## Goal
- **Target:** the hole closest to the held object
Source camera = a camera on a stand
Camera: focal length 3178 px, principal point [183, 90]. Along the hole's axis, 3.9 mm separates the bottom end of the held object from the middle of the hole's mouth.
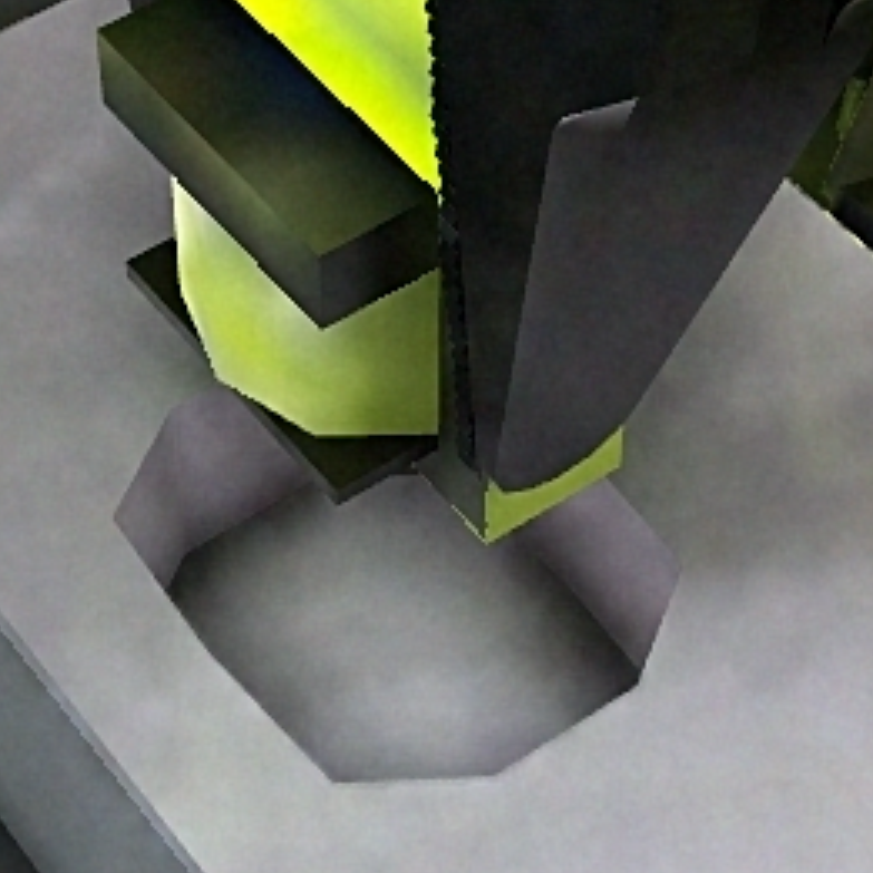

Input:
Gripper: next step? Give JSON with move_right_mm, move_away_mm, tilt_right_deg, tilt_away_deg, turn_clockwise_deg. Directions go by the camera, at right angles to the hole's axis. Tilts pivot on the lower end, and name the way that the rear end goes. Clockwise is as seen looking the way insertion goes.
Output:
{"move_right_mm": -0.2, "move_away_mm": -8.8, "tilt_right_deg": -1, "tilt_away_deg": -1, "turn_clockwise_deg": 0}
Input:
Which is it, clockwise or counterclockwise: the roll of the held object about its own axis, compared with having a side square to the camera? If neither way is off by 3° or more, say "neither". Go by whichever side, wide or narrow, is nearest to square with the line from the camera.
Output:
Counterclockwise
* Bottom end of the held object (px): [393, 340]
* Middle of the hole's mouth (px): [393, 541]
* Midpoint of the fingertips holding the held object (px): [383, 331]
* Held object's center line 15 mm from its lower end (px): [391, 112]
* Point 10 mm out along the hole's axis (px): [390, 403]
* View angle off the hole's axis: 37°
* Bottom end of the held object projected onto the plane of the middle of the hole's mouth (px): [394, 393]
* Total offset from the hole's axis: 8.8 mm
